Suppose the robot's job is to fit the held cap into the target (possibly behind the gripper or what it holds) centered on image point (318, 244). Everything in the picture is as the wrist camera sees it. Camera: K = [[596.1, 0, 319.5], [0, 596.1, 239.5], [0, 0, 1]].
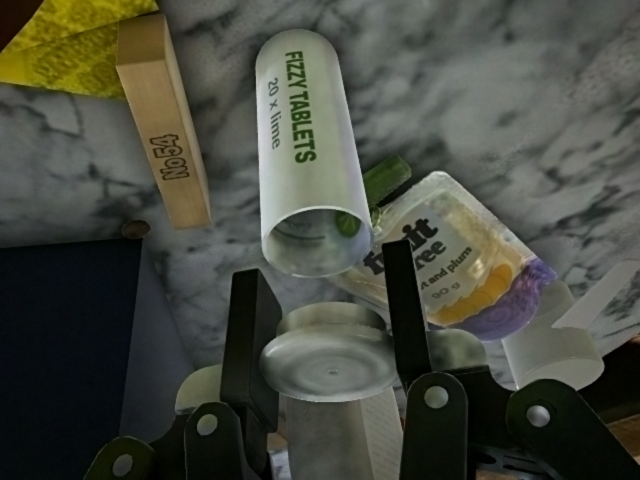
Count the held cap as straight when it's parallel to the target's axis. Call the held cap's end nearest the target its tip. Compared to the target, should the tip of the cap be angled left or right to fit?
Left.

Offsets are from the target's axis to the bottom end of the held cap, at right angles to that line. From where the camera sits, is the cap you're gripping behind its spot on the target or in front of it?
Behind

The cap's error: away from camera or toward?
Away from the camera.

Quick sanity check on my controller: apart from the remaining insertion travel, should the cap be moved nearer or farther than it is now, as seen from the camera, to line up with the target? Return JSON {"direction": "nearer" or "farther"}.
{"direction": "nearer"}
